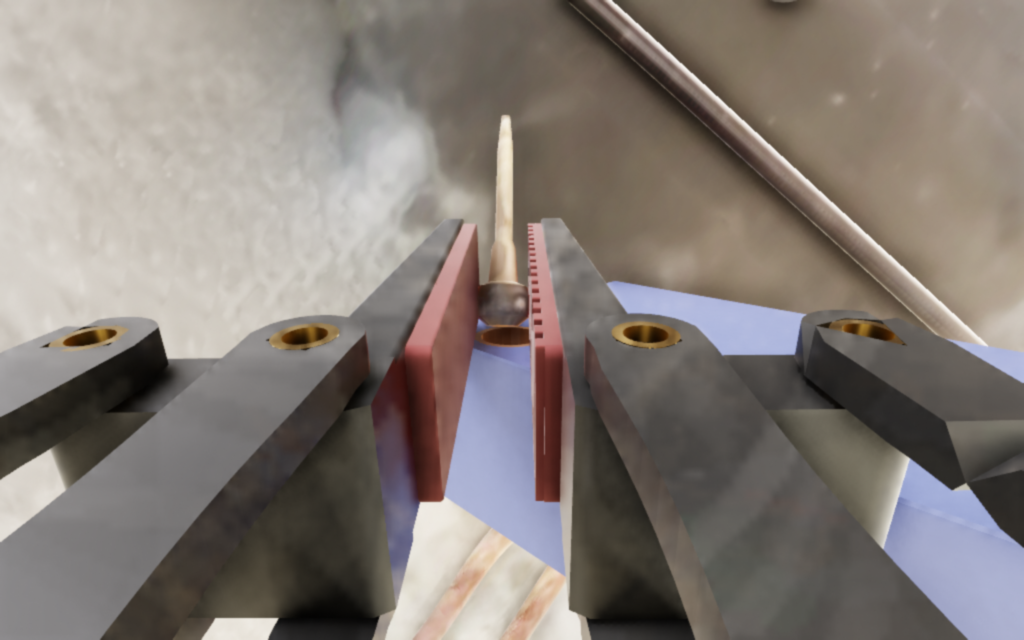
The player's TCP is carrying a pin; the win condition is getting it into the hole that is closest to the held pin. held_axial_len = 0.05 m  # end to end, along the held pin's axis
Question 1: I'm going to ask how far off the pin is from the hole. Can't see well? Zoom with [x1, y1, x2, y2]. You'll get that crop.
[380, 150, 650, 420]
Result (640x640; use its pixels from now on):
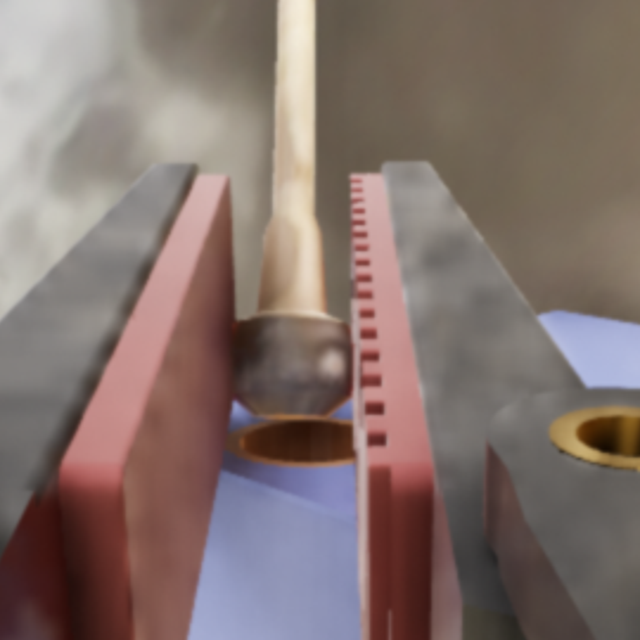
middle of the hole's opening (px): (310,441)
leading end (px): (290,418)
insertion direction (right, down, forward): [0.00, 0.96, 0.28]
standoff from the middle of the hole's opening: 0.2 cm
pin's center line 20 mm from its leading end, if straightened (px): (288,210)
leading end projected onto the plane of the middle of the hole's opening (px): (290,440)
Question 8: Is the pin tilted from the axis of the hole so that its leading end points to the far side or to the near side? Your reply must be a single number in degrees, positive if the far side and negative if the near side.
-20
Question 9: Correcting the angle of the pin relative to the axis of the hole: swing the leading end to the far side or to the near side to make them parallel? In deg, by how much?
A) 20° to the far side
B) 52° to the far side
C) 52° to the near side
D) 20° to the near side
A
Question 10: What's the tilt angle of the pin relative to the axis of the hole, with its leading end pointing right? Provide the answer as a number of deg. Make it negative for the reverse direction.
-1
